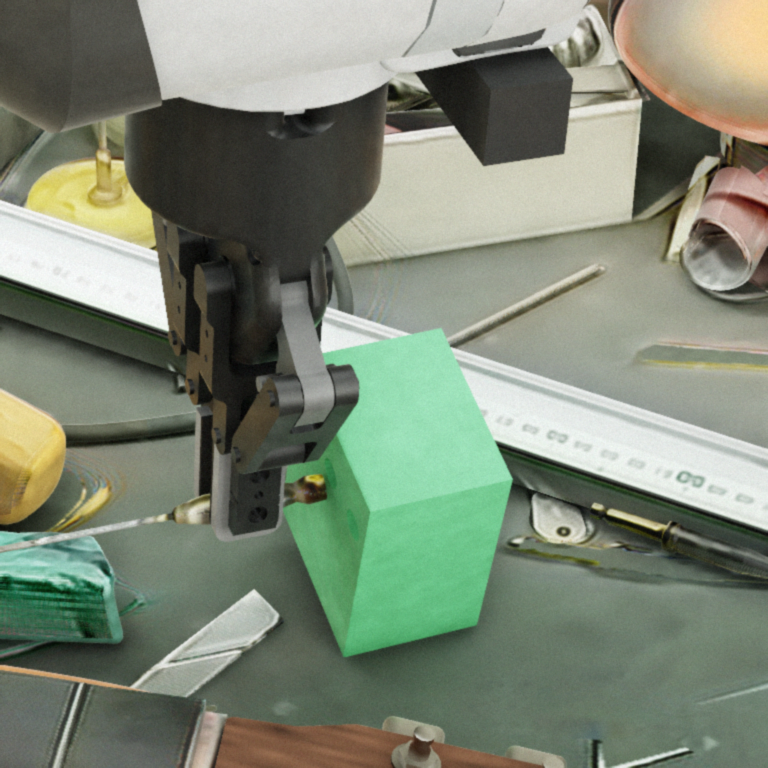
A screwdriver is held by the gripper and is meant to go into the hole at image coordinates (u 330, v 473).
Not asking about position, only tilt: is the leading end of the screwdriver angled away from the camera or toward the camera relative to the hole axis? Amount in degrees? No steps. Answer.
away, 1°
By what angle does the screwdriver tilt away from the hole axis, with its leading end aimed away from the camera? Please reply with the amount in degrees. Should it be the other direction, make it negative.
1
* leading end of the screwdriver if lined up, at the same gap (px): (329, 473)
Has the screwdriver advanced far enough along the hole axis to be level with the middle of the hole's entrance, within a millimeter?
yes
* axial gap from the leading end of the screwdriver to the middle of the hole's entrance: 0 mm
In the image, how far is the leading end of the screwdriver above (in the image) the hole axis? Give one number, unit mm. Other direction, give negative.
-4
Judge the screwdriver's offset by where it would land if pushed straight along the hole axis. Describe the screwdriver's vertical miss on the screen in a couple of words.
Too far down
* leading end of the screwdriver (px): (325, 486)
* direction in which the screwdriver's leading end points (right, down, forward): [0.93, -0.17, 0.32]
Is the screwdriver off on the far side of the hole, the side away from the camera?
Yes
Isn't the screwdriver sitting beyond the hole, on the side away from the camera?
Yes
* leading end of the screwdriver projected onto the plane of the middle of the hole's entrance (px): (327, 486)
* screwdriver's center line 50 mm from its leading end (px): (176, 515)
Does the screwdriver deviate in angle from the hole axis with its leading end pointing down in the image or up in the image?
down
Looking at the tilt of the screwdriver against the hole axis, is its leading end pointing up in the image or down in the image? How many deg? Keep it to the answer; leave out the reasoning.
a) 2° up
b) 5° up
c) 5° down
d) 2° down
d
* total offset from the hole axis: 8 mm
